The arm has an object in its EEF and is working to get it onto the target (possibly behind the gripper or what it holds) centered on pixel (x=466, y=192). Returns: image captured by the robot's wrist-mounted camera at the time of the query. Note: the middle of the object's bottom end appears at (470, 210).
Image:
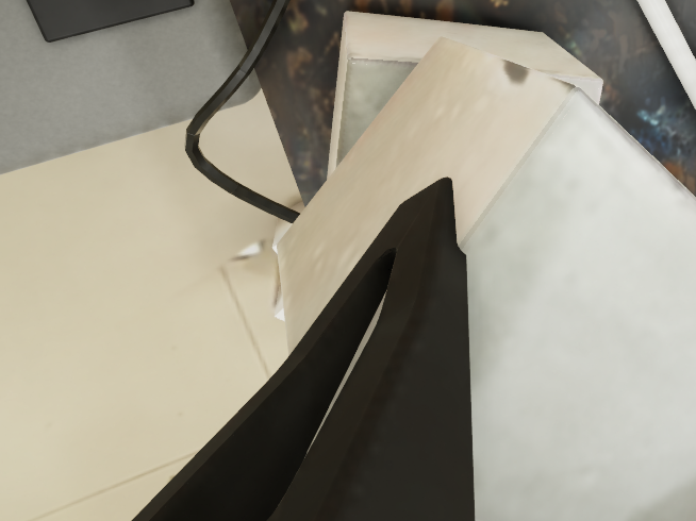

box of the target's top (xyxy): [318, 58, 606, 313]
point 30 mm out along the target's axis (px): (486, 245)
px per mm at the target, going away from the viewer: 2.8
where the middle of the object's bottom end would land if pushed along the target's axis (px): (460, 184)
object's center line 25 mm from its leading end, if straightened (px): (488, 260)
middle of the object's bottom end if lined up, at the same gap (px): (476, 219)

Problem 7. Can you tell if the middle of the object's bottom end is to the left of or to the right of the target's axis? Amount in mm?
1 mm left

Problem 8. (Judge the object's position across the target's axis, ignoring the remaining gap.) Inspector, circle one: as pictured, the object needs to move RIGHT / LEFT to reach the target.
Right

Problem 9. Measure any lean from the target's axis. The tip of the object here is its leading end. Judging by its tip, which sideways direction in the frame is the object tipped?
Left

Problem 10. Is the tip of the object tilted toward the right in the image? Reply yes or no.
no

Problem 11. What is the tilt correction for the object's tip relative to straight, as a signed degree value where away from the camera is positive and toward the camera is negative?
-5°

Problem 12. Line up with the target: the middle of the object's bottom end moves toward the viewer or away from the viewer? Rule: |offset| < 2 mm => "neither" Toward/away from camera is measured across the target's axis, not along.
away

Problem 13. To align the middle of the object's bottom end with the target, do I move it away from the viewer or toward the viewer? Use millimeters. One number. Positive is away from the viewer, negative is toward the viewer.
3
